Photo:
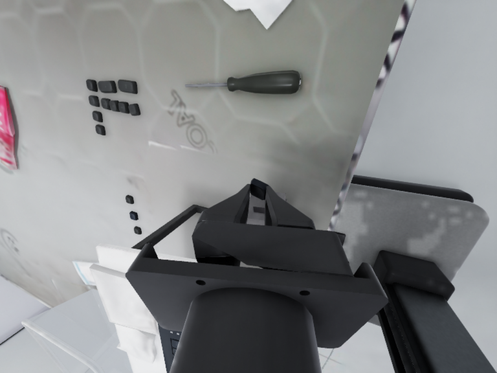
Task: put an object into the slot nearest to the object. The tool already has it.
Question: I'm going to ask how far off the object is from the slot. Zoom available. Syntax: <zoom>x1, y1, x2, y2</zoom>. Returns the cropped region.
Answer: <zoom>210, 160, 310, 260</zoom>
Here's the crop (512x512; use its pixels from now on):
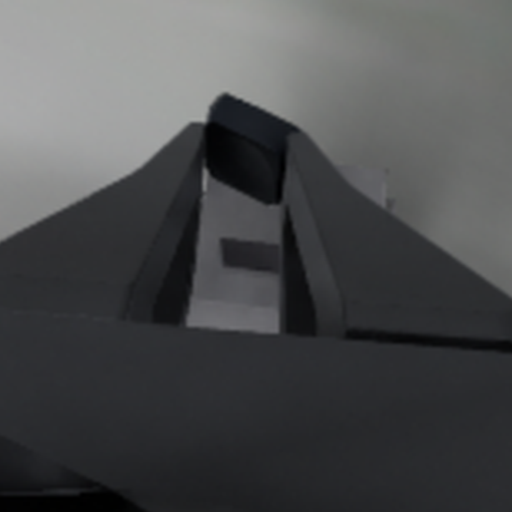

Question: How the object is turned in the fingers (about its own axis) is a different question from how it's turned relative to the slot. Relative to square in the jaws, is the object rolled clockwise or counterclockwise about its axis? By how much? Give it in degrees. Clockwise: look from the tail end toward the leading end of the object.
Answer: clockwise, 29 degrees

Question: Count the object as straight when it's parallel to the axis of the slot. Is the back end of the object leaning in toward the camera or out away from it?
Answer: away

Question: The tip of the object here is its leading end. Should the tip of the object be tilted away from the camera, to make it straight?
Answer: Yes

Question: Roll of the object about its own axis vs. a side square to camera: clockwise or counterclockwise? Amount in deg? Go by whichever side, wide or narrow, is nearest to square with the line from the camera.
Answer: clockwise, 28 degrees

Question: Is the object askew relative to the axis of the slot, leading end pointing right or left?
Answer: left

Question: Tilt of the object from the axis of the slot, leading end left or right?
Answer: left

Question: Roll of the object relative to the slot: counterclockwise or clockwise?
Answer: clockwise

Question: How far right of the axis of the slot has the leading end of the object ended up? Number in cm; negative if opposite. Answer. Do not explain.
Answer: -0.18

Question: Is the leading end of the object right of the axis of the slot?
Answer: no
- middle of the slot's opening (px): (260, 256)
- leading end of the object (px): (247, 185)
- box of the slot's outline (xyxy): [217, 237, 307, 274]
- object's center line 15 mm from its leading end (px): (251, 132)
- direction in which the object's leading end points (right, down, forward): [-0.01, 0.66, 0.75]
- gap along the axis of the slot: 2.69 cm
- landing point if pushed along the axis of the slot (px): (252, 257)
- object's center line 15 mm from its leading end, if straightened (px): (243, 137)
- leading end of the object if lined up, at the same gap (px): (256, 184)
